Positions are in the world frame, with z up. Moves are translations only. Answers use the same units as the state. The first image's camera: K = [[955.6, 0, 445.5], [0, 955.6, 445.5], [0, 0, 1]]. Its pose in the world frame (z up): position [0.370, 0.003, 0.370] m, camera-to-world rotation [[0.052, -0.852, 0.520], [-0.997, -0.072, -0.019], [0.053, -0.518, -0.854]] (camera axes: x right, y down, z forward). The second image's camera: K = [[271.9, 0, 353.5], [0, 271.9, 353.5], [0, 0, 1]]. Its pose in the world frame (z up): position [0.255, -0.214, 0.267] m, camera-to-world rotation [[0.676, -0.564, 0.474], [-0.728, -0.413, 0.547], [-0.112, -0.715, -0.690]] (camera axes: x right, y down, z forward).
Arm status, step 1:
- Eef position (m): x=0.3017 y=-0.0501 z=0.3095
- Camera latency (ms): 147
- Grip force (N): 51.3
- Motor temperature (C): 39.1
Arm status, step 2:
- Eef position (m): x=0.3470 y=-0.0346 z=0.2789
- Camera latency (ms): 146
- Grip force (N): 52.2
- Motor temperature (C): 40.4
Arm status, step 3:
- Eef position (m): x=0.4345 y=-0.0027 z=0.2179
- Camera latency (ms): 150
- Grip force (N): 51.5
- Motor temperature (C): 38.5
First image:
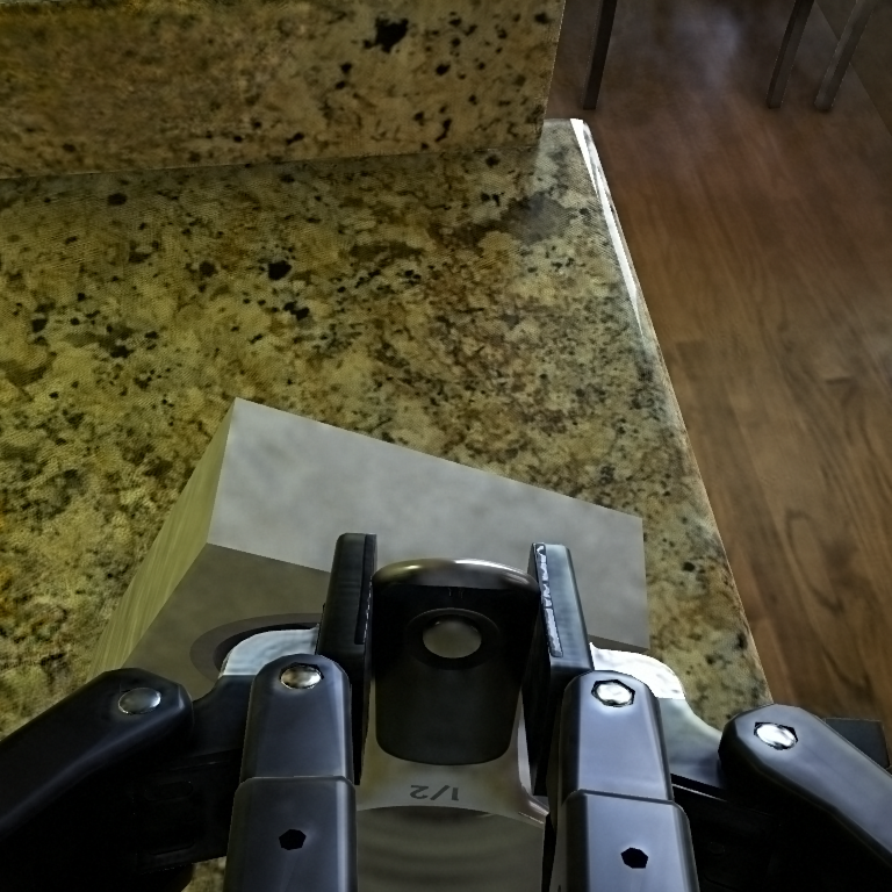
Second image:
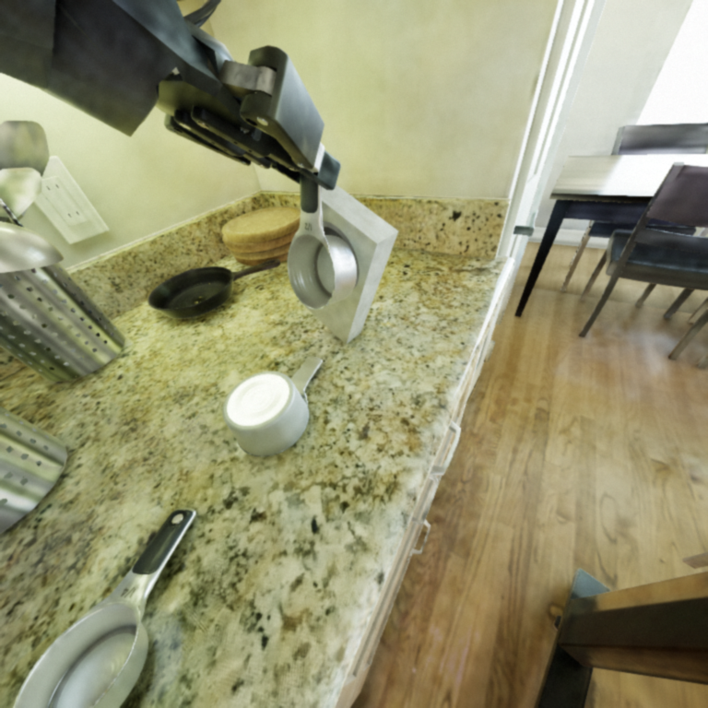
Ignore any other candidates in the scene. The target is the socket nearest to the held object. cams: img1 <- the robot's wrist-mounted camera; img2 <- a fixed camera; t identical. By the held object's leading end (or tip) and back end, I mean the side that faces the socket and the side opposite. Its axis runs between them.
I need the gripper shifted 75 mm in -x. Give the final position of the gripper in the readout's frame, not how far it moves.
x=0.3595 y=-0.0027 z=0.2179

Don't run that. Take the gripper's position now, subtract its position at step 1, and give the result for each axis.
x=0.1328 y=0.0474 z=-0.0916

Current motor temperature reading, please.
38.5 C
